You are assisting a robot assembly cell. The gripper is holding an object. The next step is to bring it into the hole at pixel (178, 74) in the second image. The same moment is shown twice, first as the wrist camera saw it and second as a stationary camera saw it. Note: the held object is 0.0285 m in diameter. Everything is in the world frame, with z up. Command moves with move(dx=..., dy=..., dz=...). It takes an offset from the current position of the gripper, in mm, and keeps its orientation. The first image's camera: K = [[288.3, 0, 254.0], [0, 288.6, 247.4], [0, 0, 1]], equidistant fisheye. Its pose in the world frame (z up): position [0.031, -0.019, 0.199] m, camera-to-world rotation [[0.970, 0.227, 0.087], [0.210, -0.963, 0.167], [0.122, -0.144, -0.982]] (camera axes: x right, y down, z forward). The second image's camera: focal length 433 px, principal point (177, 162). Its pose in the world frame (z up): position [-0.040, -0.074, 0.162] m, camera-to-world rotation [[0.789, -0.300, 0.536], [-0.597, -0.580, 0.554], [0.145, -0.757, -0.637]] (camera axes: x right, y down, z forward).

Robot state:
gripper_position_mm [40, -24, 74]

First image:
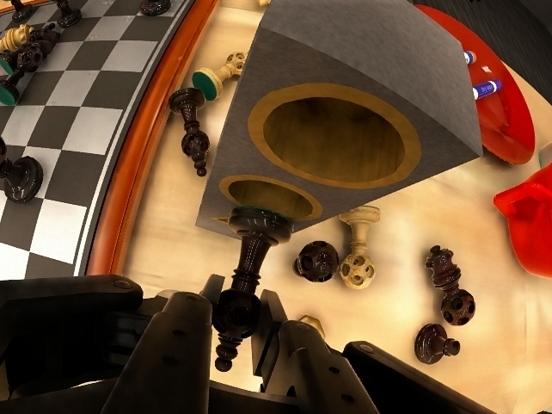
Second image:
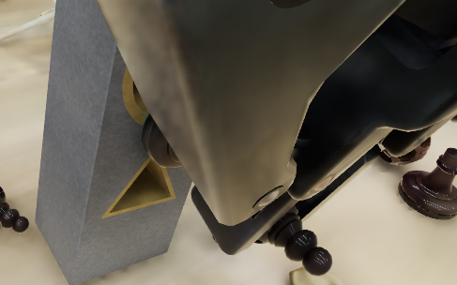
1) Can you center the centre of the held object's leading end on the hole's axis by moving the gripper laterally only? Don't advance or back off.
move(dx=-1, dy=0, dz=17)
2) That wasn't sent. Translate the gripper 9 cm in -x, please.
move(dx=-90, dy=0, dz=0)
